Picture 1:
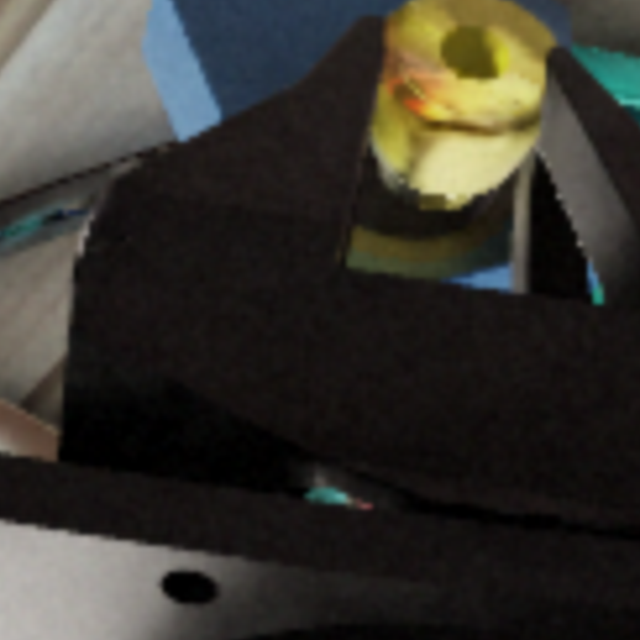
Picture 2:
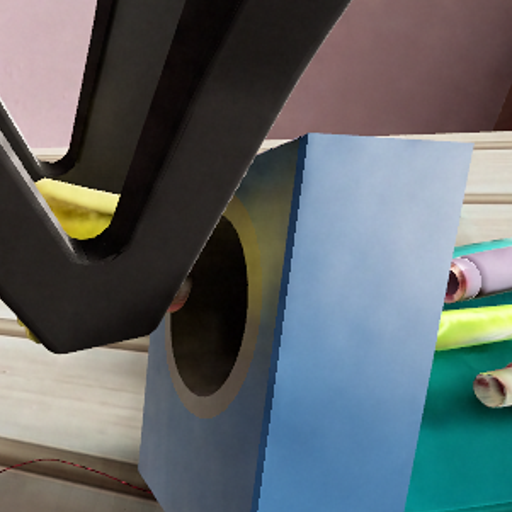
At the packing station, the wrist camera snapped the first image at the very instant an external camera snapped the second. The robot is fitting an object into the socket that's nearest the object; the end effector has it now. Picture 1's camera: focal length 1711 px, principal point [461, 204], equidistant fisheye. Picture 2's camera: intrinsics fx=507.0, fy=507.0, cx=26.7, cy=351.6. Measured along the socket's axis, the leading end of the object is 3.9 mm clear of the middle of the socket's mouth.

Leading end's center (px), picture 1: [431, 168]
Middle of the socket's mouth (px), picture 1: [400, 152]
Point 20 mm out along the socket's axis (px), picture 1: [440, 56]
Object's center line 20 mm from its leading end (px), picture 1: [470, 68]
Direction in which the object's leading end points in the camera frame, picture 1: [-0.24, 0.57, 0.79]
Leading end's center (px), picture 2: [177, 267]
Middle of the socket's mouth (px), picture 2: [202, 307]
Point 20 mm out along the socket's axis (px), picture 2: [67, 301]
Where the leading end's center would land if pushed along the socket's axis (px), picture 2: [203, 268]
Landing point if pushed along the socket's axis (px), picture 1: [423, 185]
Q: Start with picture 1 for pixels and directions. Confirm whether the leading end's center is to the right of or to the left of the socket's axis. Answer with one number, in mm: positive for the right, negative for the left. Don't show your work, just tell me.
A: 4.4
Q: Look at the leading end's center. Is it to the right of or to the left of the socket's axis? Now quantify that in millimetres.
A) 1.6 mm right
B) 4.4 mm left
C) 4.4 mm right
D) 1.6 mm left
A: C
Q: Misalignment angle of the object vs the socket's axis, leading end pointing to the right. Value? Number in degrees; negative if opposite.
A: 2
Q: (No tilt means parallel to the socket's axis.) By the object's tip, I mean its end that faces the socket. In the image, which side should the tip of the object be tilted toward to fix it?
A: Left
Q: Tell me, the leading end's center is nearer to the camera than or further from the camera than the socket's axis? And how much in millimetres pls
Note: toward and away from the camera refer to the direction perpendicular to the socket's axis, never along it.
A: Nearer, 3.5 mm
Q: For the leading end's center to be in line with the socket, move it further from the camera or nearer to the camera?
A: Further
